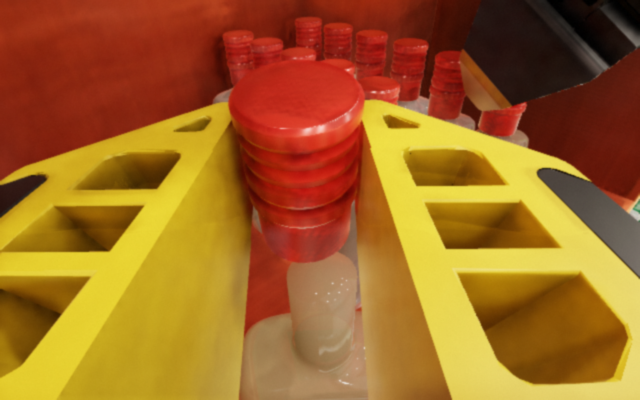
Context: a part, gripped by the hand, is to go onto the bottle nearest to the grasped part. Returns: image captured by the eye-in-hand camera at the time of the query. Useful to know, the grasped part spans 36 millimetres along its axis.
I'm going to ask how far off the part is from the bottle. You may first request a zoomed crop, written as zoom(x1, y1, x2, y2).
zoom(110, 0, 480, 370)
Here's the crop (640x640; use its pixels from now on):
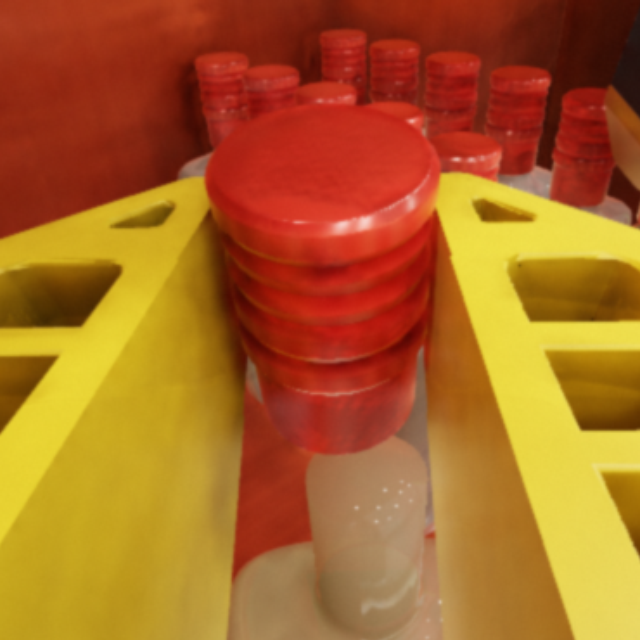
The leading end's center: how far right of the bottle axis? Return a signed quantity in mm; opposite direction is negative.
-3.4
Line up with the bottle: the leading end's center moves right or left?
Right
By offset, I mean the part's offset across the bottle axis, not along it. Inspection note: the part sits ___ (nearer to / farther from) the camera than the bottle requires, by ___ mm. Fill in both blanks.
Farther from, 2.5 mm
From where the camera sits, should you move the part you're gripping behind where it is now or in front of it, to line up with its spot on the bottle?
In front
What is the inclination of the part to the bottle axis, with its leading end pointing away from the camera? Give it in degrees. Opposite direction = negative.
10
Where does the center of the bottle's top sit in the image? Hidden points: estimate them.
[366, 475]
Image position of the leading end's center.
[339, 392]
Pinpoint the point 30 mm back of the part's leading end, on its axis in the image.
[326, 212]
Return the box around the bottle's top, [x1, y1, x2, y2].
[305, 431, 427, 527]
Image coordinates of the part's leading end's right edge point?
[414, 389]
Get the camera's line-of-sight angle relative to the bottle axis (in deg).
40°
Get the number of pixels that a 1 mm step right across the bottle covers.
6.7
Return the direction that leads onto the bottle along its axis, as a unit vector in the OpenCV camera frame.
[0.02, 0.78, 0.62]
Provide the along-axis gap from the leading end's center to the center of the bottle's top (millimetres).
14.8 mm
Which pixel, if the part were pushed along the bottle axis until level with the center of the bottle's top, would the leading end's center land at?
[343, 464]
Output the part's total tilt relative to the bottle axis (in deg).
10°
